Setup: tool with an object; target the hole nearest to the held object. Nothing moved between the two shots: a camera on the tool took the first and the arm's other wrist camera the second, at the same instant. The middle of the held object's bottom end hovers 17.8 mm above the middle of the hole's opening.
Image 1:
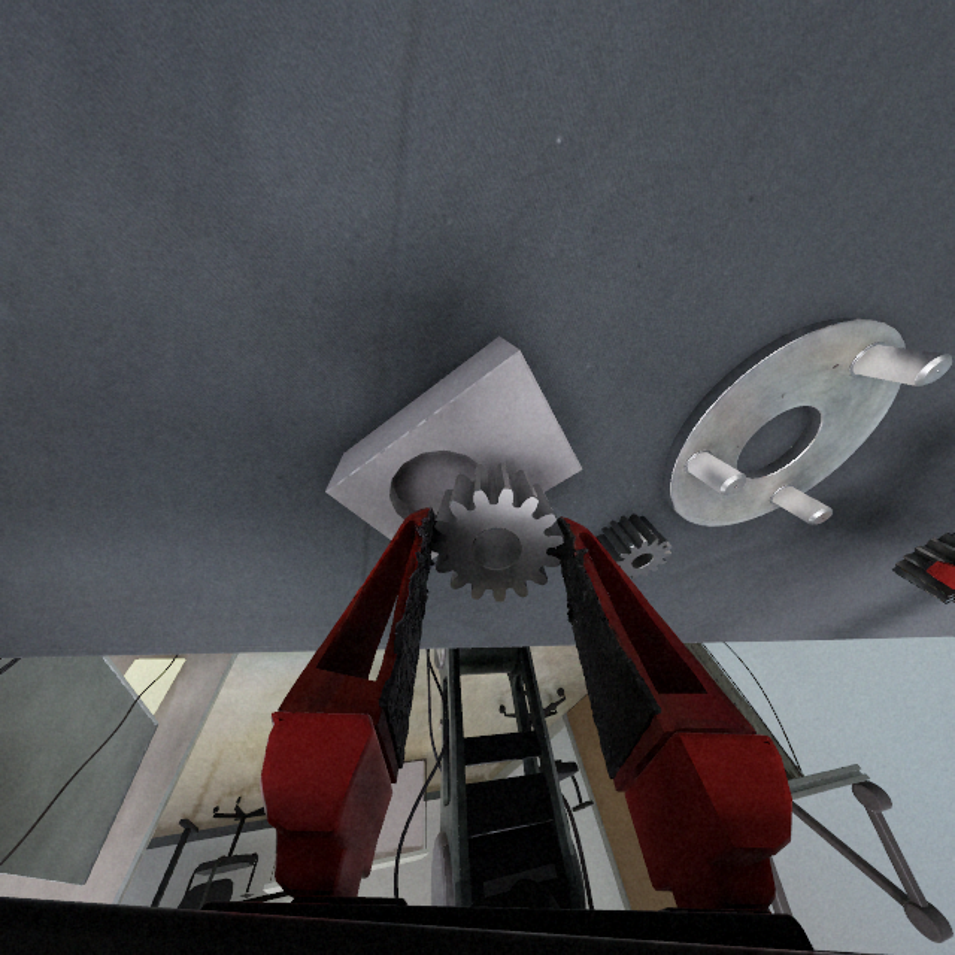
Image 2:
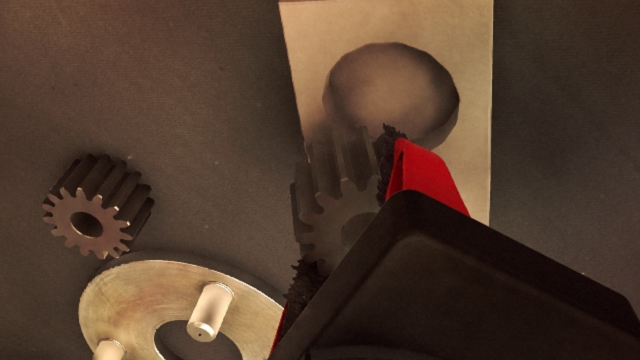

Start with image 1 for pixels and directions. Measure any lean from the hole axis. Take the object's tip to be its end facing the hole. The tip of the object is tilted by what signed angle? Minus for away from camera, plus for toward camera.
-16°
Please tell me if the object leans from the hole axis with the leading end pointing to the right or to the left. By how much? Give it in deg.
right, 8 degrees
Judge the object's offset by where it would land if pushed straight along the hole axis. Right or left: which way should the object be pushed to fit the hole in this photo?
It should be pushed to the left.
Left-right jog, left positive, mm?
20 mm
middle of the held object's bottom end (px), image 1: (493, 513)
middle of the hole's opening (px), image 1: (441, 494)
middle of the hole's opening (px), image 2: (389, 104)
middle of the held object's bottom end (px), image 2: (356, 181)
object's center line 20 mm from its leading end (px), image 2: (364, 221)
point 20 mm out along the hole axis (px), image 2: (380, 140)
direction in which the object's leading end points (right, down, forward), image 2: [-0.09, -0.59, 0.80]
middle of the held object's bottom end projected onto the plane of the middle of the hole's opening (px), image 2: (364, 149)
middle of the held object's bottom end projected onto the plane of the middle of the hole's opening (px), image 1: (485, 487)
